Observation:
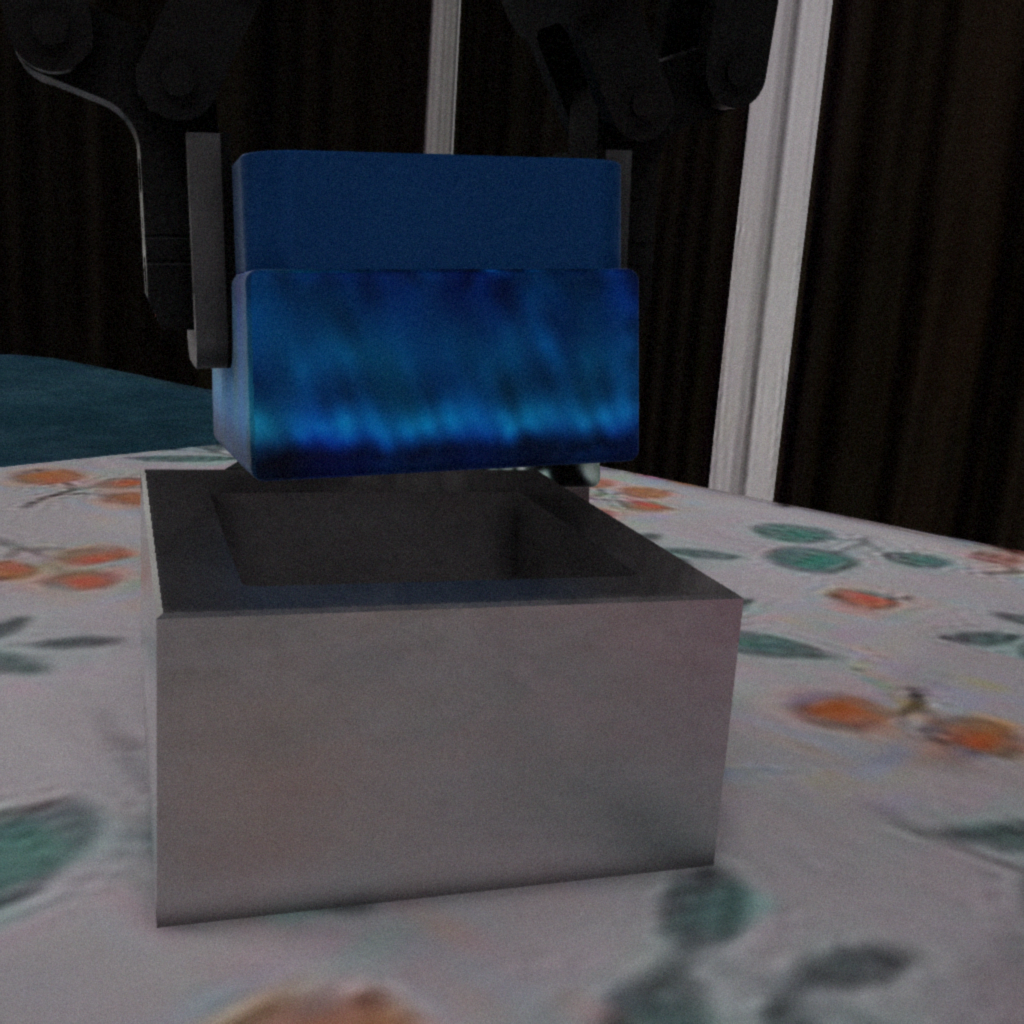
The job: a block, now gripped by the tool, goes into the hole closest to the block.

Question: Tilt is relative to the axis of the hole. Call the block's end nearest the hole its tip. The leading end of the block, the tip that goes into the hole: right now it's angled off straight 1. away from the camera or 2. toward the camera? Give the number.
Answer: 2
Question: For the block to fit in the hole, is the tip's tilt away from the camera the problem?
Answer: No
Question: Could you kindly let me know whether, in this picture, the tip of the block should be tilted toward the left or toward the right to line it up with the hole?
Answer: The tip should be tilted toward the left.
